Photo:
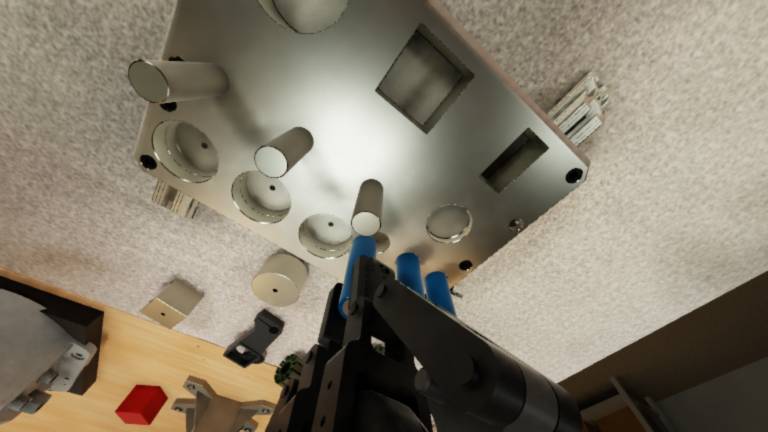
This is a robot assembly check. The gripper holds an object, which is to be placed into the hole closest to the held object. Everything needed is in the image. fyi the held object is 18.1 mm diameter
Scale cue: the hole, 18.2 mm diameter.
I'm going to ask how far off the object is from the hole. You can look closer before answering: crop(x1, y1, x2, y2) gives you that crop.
crop(320, 180, 420, 280)
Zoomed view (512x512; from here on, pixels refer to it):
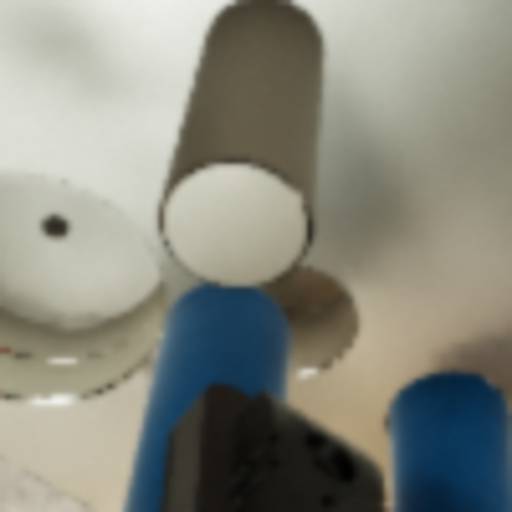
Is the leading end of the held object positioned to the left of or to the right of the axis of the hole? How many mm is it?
left, 9 mm
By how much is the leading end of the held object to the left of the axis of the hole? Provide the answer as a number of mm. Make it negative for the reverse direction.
9
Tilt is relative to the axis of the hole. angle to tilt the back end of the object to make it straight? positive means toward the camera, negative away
-6°
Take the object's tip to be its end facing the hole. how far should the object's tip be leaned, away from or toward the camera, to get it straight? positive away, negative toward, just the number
-6°
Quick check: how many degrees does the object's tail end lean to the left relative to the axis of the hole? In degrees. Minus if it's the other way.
-1
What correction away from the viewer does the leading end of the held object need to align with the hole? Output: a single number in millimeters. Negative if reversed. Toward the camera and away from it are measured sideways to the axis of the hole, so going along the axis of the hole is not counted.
-1
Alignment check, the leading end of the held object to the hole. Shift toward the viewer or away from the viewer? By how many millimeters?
toward, 1 mm
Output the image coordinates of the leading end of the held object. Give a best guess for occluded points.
(226, 333)
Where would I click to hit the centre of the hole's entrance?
(292, 322)
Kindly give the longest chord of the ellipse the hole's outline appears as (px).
128 px
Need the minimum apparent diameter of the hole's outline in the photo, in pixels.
103 px
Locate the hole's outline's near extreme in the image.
(299, 268)
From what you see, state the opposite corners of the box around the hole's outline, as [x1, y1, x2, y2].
[229, 268, 355, 372]
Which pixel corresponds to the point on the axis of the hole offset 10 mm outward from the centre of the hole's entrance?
(288, 364)
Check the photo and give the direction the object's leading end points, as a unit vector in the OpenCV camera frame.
[0.00, -0.40, 0.92]
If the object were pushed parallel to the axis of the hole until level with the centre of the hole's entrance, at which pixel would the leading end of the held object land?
(228, 321)
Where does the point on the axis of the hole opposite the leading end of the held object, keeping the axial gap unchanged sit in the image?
(291, 334)
